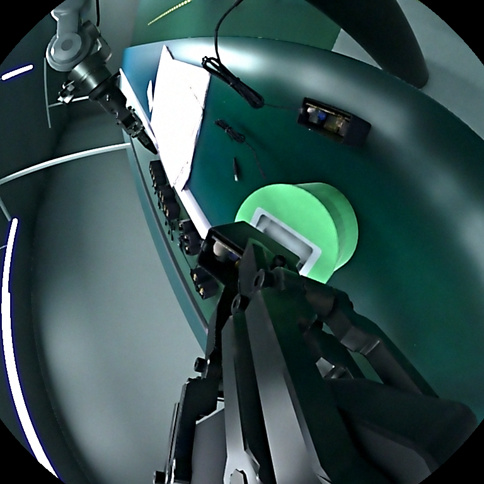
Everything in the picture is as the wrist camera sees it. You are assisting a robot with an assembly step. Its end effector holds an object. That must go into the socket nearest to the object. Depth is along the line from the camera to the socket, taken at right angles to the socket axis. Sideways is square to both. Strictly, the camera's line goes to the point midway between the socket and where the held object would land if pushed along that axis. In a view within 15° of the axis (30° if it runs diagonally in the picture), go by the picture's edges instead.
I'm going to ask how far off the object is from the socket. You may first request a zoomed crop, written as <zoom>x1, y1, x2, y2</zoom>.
<zoom>180, 180, 360, 360</zoom>
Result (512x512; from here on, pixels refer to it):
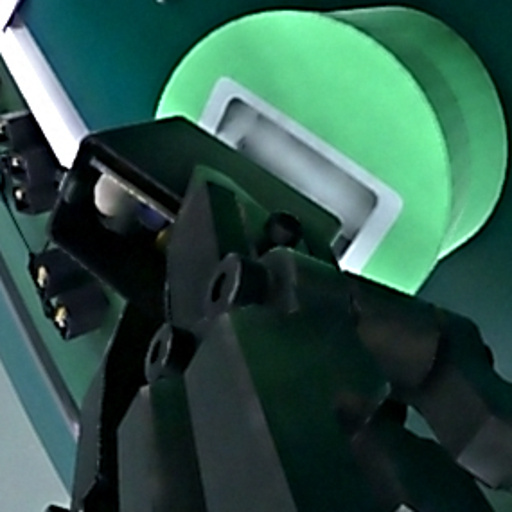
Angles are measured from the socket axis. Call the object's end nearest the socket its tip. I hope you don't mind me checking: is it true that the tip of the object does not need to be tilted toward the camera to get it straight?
No
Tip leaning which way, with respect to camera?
Away from the camera.
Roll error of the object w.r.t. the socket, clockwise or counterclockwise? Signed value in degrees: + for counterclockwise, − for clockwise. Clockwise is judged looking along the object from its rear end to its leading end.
0.0
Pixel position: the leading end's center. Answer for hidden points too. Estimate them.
[235, 207]
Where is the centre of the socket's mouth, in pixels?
[282, 183]
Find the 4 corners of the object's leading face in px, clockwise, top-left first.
[178, 110], [348, 221], [291, 305], [136, 195]
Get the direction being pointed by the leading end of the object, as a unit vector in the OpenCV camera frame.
[0.45, -0.18, 0.87]
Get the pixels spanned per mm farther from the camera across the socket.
3.1
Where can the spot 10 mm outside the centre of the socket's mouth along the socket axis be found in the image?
[265, 192]
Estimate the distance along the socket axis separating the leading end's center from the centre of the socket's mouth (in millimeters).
26
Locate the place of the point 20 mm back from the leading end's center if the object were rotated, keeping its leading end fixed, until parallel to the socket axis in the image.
[188, 231]
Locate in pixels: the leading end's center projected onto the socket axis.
[235, 207]
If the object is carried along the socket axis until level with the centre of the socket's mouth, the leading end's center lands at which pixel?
[282, 183]
